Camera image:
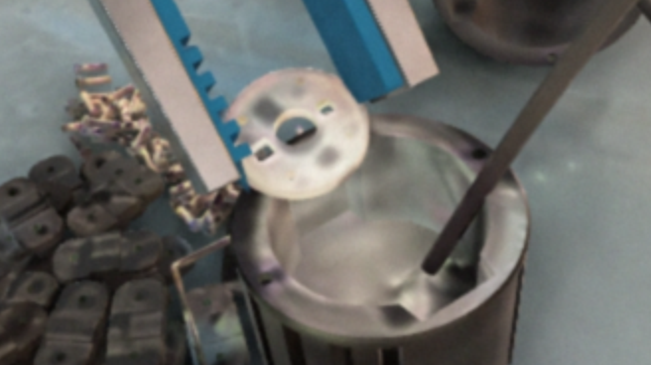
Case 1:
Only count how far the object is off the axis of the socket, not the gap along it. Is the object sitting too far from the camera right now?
Yes
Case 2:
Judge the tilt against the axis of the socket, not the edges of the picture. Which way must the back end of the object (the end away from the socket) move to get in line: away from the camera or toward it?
Away from the camera
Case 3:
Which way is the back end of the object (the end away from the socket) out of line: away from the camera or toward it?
Toward it
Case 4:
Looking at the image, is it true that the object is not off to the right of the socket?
Yes
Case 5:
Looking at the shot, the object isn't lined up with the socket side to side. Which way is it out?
Left
